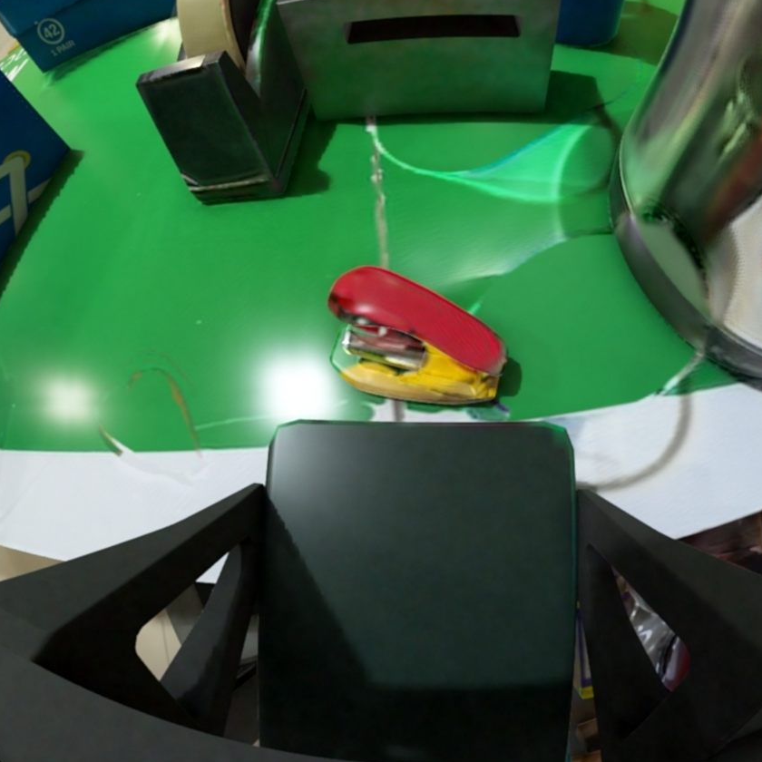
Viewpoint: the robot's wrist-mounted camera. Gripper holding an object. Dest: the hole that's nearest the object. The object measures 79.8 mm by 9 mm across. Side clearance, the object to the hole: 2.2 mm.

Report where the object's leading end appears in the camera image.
(420,423)

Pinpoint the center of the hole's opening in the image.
(432,26)

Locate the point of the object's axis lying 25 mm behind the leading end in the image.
(419,519)

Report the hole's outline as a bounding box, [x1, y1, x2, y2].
[341, 15, 523, 44]

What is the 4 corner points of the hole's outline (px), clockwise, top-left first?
(341,22), (523,15), (521,37), (346,44)

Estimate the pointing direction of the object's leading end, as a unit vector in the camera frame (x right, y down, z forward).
[0.03, -0.92, 0.39]

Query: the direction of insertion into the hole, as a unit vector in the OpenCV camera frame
[0.03, -0.94, 0.34]

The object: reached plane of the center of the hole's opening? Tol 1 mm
No

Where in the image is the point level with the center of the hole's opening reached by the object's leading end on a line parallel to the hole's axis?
(426,26)

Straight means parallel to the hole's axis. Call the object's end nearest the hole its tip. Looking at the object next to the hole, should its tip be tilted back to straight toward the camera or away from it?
Its tip should be tilted back toward the camera.

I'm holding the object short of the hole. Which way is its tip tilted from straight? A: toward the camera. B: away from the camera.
B

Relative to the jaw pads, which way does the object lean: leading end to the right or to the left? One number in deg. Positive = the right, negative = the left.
-0.1

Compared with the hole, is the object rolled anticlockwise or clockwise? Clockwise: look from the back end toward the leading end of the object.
Clockwise

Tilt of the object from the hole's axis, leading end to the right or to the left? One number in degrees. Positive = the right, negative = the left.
-0.6
